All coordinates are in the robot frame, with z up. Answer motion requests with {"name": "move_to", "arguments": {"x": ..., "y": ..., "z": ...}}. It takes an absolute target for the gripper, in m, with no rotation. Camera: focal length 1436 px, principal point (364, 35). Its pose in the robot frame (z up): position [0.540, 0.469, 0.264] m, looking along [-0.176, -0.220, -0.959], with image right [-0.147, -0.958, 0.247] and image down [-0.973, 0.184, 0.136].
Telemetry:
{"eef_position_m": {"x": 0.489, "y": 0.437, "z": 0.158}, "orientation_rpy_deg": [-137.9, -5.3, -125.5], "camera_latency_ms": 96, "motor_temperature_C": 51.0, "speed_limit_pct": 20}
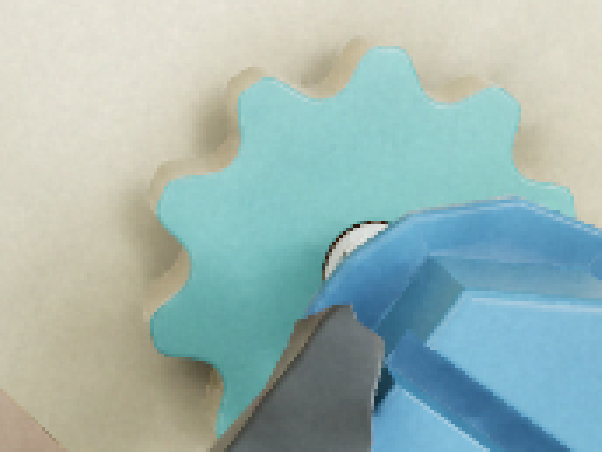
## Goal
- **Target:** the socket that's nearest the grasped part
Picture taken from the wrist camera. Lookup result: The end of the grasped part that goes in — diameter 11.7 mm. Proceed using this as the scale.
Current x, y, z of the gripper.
{"x": 0.489, "y": 0.437, "z": 0.158}
